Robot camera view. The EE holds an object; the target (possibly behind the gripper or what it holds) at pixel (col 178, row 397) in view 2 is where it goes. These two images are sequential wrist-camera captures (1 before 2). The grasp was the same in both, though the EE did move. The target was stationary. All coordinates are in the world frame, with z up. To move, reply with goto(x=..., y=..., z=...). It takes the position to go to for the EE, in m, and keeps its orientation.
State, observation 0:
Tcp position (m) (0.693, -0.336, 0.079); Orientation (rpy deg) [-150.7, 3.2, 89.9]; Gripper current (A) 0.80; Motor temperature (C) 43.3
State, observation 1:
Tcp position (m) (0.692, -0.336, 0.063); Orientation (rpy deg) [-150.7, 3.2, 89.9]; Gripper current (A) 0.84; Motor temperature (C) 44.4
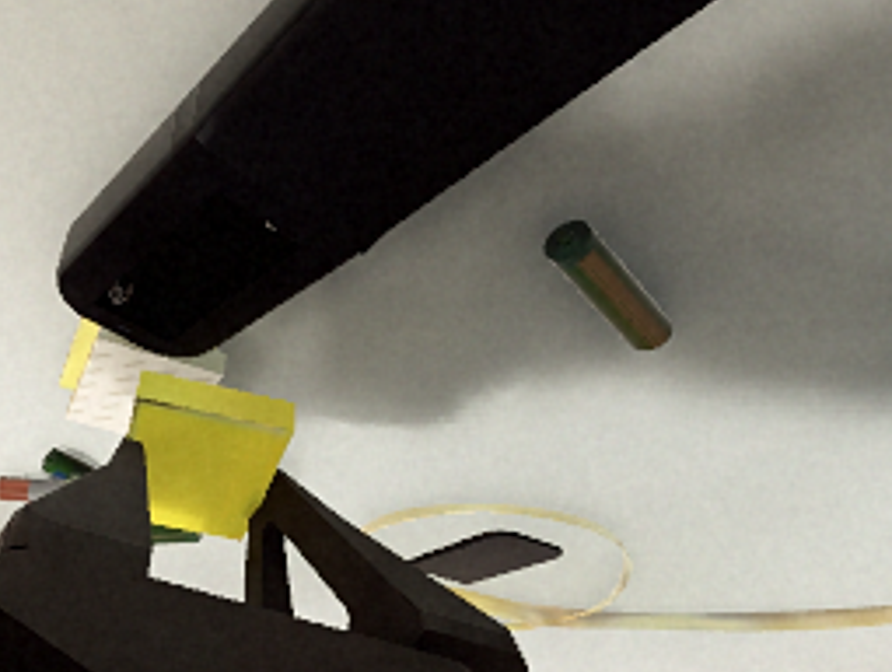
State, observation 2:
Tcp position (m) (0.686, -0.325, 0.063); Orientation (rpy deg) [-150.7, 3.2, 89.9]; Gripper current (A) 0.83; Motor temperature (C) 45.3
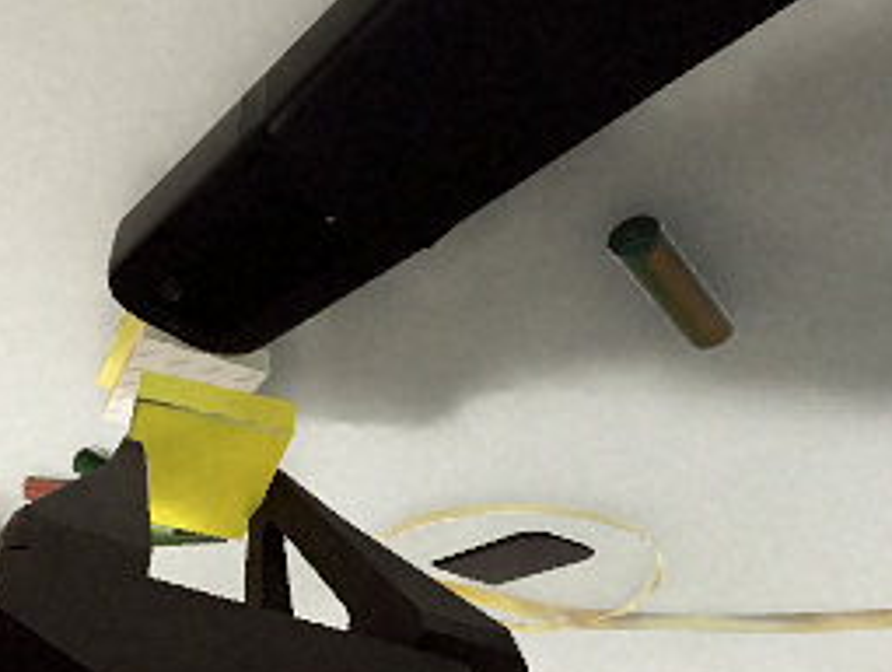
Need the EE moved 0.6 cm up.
goto(x=0.686, y=-0.325, z=0.069)
